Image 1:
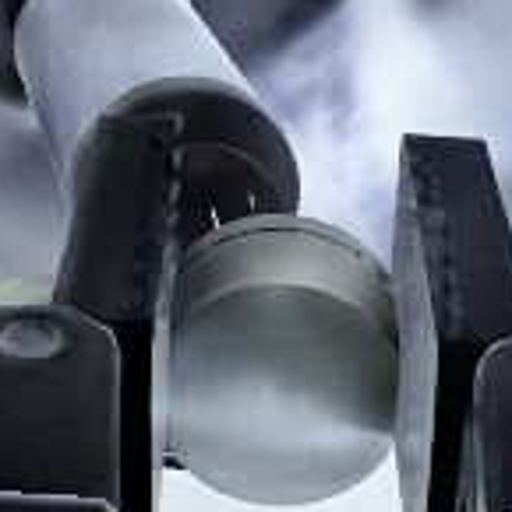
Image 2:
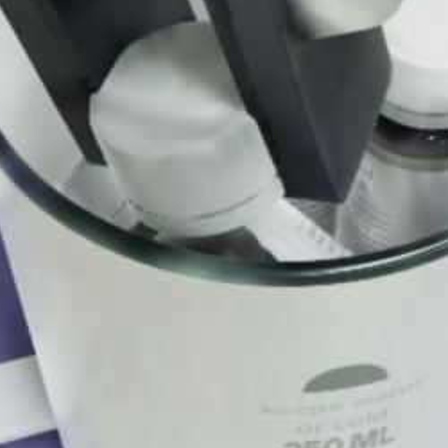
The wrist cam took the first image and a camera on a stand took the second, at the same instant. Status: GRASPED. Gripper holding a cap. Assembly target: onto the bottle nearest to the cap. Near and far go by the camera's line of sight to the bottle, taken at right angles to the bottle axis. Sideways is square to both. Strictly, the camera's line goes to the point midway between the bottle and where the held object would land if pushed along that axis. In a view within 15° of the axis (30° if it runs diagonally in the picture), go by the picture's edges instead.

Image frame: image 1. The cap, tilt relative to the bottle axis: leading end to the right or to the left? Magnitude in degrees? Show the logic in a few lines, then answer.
Leading end at [277, 323]
10 mm back along its center line: [278, 378]
If it were straight, that would be at [307, 376]
The difference has a component of 26.4 px to the left
At about 12.06 px/mm, that's 26.4 / 12.06 = 2.2 mm
Its tail end leans asin(2.2 / 10) = 13° that way, so its leading end points to the right
Answer: 13° right

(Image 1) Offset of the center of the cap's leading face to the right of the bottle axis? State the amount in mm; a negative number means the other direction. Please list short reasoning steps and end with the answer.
Leading end at [277, 323], bottle at [207, 234]
Gap along the axis ≈ 21.3 mm
Pushed straight on, it lands at [225, 229]
Its miss has a component of 17.6 px to the right
Scale that way ≈ 10.08 px/mm
Offset = 17.6 / 10.08 = 1.7 mm
Answer: 1.7
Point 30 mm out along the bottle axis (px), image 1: [282, 375]
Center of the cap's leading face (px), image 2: [212, 164]
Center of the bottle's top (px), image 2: [204, 265]
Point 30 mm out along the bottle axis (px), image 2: [193, 114]
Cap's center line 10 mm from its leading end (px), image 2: [188, 105]
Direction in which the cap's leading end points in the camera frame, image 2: [0.22, 0.67, 0.71]
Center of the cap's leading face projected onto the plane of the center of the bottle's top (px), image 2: [218, 266]
